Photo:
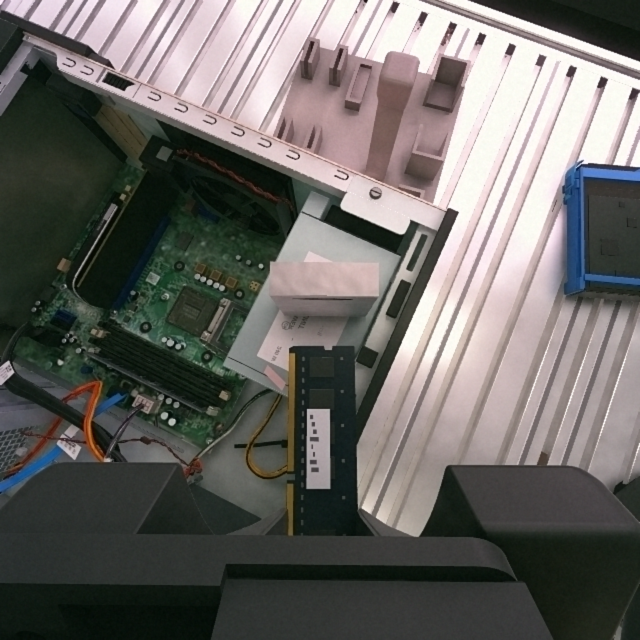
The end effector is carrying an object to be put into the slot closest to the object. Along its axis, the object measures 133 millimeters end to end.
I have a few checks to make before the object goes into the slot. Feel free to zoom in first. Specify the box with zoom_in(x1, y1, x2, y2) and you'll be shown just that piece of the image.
zoom_in(140, 210, 500, 570)
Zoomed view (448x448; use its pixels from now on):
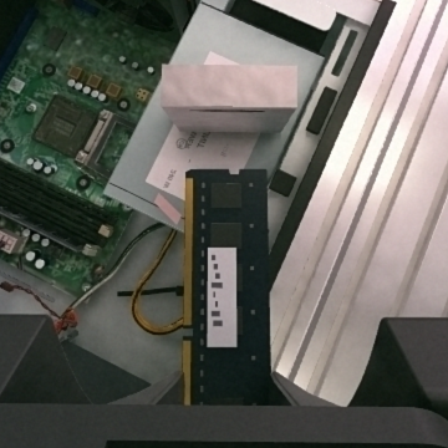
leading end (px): (226, 169)
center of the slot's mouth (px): (227, 110)
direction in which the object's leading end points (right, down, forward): [0.00, -0.98, 0.20]

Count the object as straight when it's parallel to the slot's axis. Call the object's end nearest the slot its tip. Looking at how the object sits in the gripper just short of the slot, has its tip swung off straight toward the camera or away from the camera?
Its tip has swung 3° away from the camera.

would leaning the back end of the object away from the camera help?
yes

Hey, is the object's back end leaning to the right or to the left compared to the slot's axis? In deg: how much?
1 deg right

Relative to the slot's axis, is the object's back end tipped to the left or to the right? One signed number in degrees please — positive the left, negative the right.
-1

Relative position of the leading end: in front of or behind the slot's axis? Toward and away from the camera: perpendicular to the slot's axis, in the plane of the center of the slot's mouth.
in front
